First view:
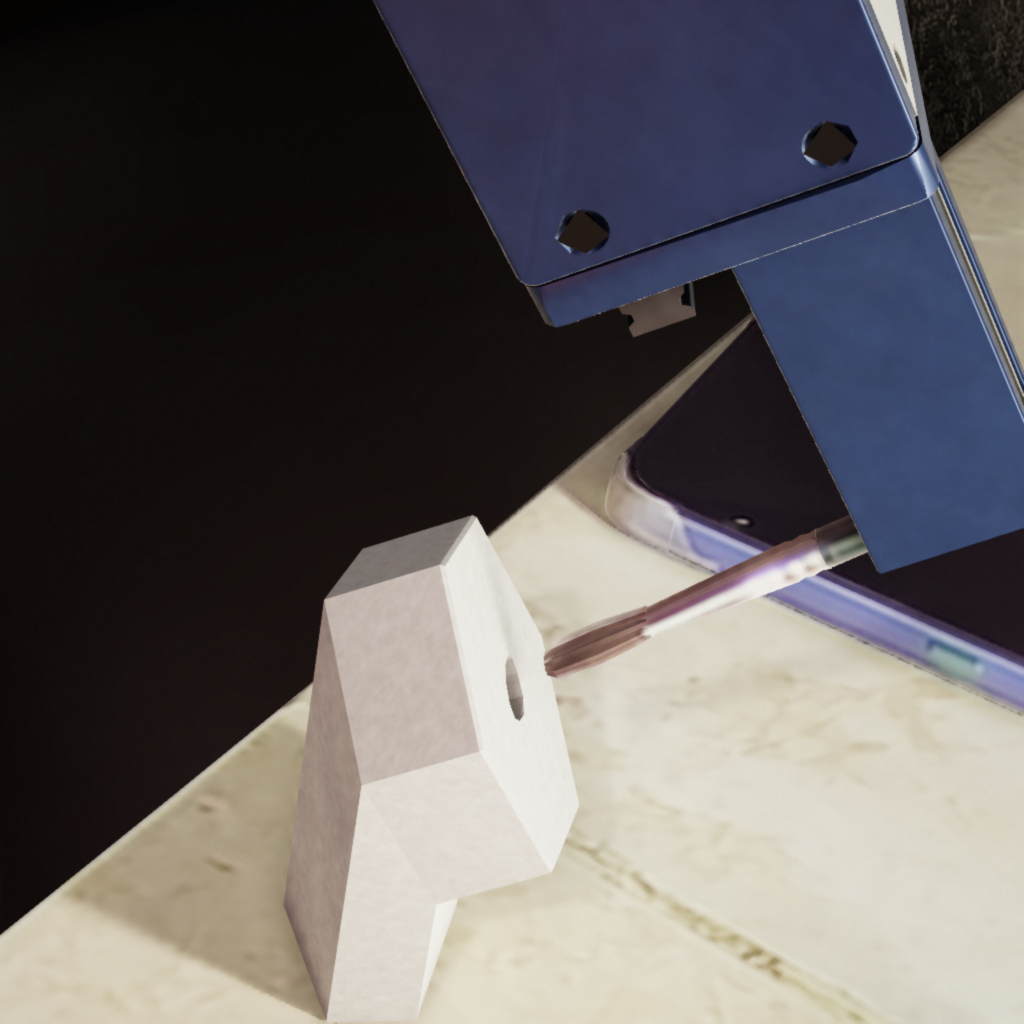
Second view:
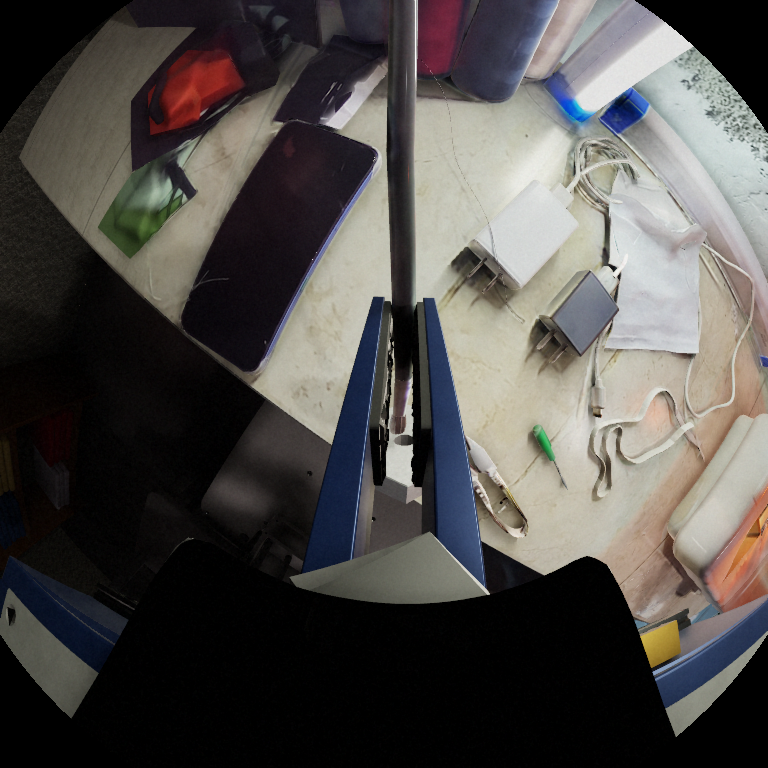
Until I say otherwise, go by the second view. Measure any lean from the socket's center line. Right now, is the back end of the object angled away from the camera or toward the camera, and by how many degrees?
Toward the camera, 9 degrees

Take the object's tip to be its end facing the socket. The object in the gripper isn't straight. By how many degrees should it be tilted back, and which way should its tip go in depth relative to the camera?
9°, tip toward the camera

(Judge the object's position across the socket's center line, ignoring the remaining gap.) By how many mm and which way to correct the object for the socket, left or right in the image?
4.1 mm right

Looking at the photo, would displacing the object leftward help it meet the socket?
No

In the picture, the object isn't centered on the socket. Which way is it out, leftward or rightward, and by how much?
Leftward, 4.1 mm
